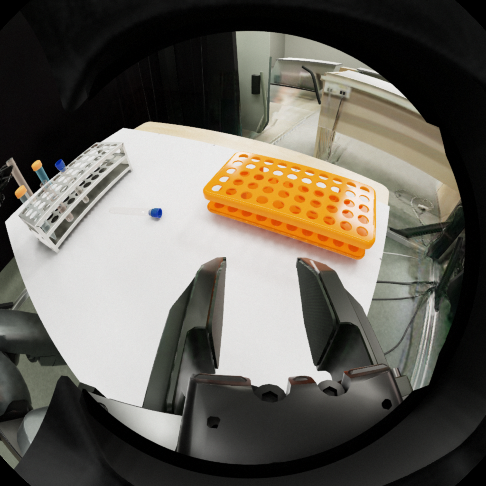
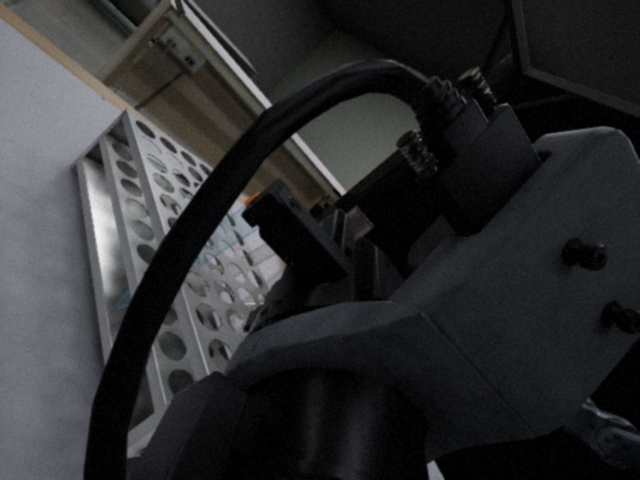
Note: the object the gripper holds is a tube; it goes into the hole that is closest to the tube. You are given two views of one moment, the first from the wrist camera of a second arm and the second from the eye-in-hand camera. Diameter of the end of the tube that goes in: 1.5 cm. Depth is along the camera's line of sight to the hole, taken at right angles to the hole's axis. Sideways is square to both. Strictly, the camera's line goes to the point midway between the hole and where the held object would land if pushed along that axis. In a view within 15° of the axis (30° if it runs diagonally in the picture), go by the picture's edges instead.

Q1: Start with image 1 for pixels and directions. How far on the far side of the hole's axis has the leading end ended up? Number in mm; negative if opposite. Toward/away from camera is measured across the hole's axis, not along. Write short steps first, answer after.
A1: Image 1: leading end at (34, 203), hole at (37, 203)
Image 2: leading end at (235, 322), hole at (236, 322)
Let g be the gap along the axis, d the offset away from image 1's camera, and s the offset downward in image 1
s ≈ 3.3 mm
In image 1 it looks 3.8 mm out along the axis: 0.94 g + 0.35 d = 3.8
In image 2 it looks -0.6 mm out along the axis: 0.87 g - 0.39 d - 0.32 s = -0.6
Solving: g = 2.4 mm, d = 4.3 mm
Final answer: 4.3
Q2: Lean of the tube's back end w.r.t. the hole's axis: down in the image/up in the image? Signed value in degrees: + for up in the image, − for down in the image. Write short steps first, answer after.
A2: Leading end at (34, 203)
50 mm back along its center line: (21, 182)
If it were straight, that would be at (21, 183)
The difference has a component of 0.9 px up in the image
At about 0.55 px/mm, that's 0.9 / 0.55 = 1.6 mm
Its back end leans asin(1.6 / 50) = 2° that way, so its leading end points down in the image
Final answer: 2
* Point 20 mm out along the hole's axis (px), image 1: (31, 195)
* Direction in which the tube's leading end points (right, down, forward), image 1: [0.02, 0.63, 0.78]
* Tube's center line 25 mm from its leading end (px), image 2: (265, 297)
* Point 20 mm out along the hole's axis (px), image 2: (260, 303)
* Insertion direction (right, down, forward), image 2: [-0.77, 0.60, 0.19]
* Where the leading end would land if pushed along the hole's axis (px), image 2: (232, 324)
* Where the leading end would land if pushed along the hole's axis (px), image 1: (35, 204)
